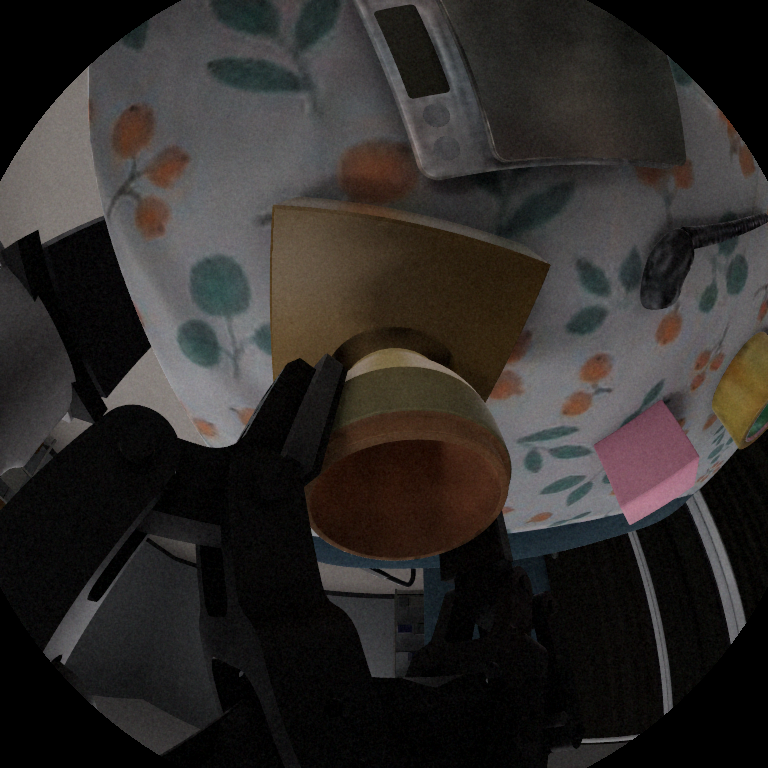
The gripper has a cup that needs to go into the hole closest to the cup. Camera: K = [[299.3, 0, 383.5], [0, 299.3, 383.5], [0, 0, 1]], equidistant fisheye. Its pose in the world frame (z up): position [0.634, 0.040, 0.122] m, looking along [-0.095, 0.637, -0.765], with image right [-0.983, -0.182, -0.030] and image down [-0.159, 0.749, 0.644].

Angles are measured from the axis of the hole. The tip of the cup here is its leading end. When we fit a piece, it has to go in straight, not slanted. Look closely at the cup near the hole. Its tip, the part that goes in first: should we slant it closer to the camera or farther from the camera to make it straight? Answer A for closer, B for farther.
A
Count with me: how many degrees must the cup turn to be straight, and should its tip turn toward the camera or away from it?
11 degrees, toward the camera.
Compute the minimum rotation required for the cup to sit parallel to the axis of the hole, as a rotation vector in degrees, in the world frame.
[-12, 2, 0]
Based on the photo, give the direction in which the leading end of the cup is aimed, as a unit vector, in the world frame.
[0.03, 0.21, -0.98]
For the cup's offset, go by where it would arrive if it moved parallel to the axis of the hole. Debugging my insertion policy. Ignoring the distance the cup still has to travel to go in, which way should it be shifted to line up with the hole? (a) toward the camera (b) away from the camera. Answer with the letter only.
b
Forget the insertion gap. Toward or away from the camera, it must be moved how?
Away from the camera
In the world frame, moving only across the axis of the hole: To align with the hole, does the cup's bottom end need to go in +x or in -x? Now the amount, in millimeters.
0 mm
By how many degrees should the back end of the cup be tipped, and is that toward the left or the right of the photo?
4°, toward the left.
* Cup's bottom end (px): (393, 395)
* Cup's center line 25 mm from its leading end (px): (398, 435)
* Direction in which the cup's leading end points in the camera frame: [-0.03, -0.48, 0.88]
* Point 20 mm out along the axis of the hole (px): (392, 422)
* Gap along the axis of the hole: 7 mm
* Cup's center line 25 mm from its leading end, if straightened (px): (393, 446)
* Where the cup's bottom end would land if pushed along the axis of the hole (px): (393, 383)
